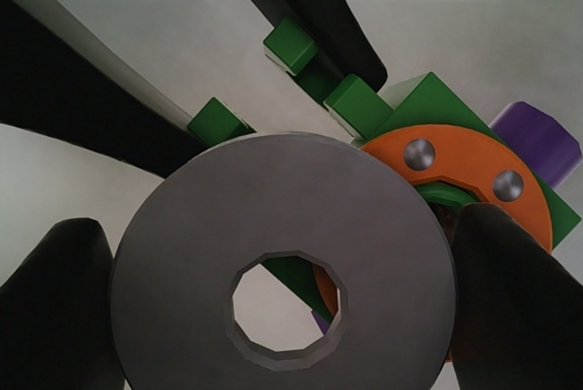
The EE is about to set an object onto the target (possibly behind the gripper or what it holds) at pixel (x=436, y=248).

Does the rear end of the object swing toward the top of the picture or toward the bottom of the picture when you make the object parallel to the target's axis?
up

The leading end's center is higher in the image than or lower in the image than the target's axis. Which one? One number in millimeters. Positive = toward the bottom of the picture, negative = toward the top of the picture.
4.5

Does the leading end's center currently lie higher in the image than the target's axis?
no

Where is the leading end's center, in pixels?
(284, 286)

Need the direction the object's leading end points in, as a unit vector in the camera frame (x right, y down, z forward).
[-0.07, -0.16, 0.98]

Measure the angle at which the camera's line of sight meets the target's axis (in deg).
20°

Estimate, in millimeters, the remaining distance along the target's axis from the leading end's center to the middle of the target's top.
4.4 mm

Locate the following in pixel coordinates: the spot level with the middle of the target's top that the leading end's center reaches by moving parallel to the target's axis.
(284, 278)

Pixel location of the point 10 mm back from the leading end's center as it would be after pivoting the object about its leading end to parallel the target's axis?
(286, 306)
